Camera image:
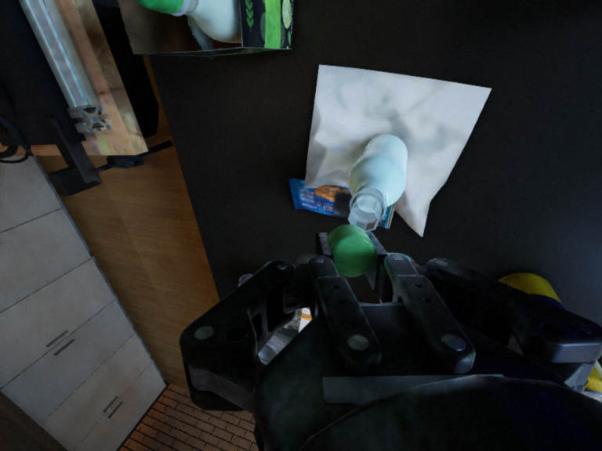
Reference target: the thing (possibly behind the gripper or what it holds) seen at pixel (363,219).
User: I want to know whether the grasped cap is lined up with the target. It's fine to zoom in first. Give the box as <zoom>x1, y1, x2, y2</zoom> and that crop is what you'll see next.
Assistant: <zoom>310, 180, 410, 280</zoom>
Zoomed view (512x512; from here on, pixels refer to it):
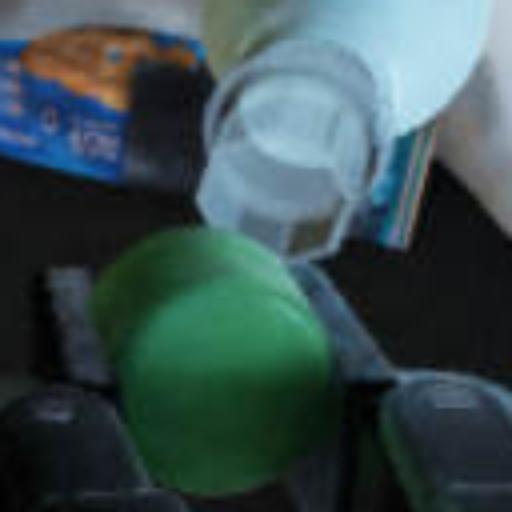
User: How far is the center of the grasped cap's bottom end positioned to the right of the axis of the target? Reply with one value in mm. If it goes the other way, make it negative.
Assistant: -4.2
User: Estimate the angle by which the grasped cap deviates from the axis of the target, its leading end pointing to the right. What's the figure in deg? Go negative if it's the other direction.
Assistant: -18
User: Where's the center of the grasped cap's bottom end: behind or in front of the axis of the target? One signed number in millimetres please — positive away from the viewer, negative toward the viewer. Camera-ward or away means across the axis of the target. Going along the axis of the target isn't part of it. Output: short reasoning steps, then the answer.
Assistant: Leading end at (191, 329), target at (274, 200)
Gap along the axis ≈ 25.3 mm
Pushed straight on, it lands at (231, 226)
Its miss has a component of 38.0 px away from the viewer
Scale that way ≈ 6.63 px/mm
Offset = 38.0 / 6.63 = 5.7 mm
Answer: 5.7
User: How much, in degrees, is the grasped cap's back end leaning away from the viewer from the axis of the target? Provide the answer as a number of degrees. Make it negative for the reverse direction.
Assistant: -17
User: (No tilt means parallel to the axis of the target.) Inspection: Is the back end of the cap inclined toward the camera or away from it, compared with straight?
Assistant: The back end is inclined 17° toward the camera.
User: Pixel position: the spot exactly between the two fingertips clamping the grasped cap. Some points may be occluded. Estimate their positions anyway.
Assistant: (169, 338)
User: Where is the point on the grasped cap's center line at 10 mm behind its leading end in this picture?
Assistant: (208, 365)
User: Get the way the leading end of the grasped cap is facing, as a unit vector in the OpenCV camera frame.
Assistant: [-0.02, -0.32, 0.95]
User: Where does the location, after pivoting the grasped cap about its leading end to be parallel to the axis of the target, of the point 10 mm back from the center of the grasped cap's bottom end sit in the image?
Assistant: (172, 378)
